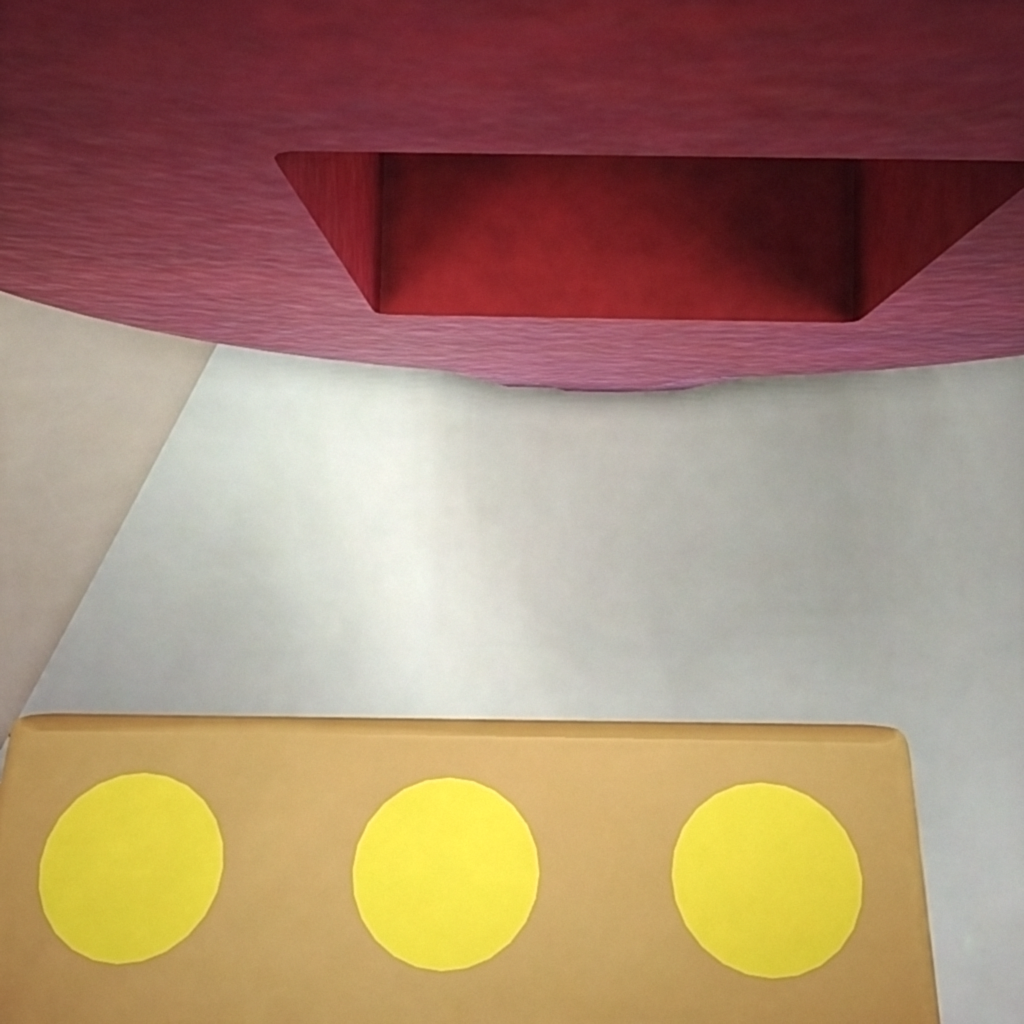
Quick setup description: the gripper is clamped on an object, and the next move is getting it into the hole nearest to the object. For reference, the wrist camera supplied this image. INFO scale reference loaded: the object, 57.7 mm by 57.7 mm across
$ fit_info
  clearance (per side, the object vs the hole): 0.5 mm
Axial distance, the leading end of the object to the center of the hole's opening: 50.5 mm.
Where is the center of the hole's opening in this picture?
[631, 257]
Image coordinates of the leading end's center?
[479, 798]
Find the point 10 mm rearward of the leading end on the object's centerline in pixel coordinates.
[474, 923]
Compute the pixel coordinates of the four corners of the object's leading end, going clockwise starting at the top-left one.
[5, 705], [913, 717], [768, 856], [225, 846]
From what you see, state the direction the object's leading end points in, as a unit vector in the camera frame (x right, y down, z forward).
[0.02, -0.91, 0.40]
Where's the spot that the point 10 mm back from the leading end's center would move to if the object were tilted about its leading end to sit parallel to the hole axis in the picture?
[476, 919]
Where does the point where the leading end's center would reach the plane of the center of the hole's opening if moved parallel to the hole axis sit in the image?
[493, 209]
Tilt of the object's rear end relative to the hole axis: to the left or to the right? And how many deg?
1° right
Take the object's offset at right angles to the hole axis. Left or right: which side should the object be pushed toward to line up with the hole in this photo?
right
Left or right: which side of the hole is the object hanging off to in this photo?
left
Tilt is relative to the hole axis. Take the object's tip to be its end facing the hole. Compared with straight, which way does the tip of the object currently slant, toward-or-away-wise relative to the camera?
Away from the camera
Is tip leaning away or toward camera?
away
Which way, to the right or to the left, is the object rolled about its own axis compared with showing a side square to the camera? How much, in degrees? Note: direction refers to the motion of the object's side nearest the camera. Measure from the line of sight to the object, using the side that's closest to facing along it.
4° left
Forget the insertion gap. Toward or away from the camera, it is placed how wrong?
Too much toward the camera
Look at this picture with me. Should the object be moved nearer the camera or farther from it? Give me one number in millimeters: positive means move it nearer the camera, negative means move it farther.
-15 mm
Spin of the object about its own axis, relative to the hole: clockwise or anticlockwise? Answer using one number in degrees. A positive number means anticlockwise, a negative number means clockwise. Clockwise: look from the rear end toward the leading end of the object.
1
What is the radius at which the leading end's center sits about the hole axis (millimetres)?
20
